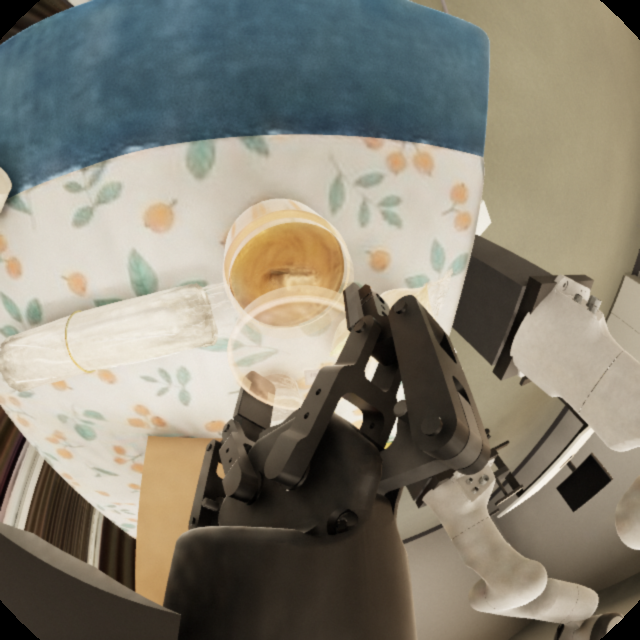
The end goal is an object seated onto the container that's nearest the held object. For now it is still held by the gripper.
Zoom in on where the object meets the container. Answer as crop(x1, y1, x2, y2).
crop(160, 170, 450, 460)
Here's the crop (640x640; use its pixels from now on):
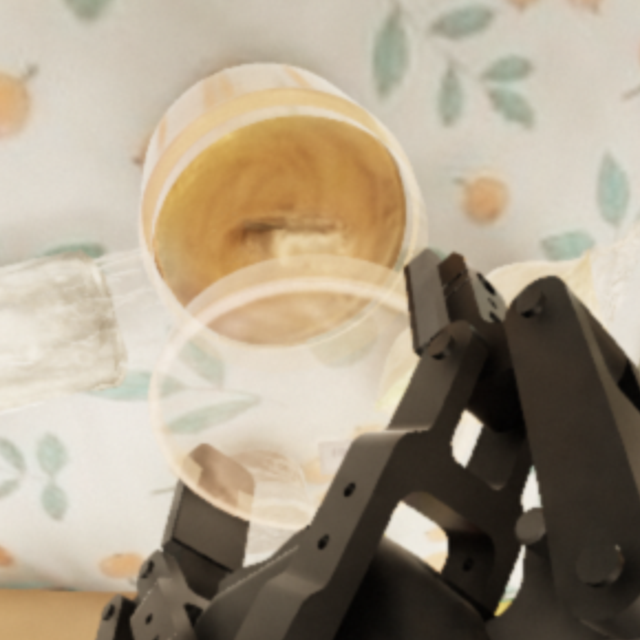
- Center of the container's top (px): (286, 236)
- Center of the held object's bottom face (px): (315, 398)
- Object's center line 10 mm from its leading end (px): (315, 424)
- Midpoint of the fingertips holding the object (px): (320, 373)
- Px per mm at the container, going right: 3.6
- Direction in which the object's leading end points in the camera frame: [-0.05, -0.54, 0.84]
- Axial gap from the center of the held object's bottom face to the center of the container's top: 35 mm
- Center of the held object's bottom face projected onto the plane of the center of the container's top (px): (290, 328)
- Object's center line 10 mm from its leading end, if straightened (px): (324, 423)
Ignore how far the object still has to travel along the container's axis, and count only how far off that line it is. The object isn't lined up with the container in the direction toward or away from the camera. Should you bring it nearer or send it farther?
Nearer
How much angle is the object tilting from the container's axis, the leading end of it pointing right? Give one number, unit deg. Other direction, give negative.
12
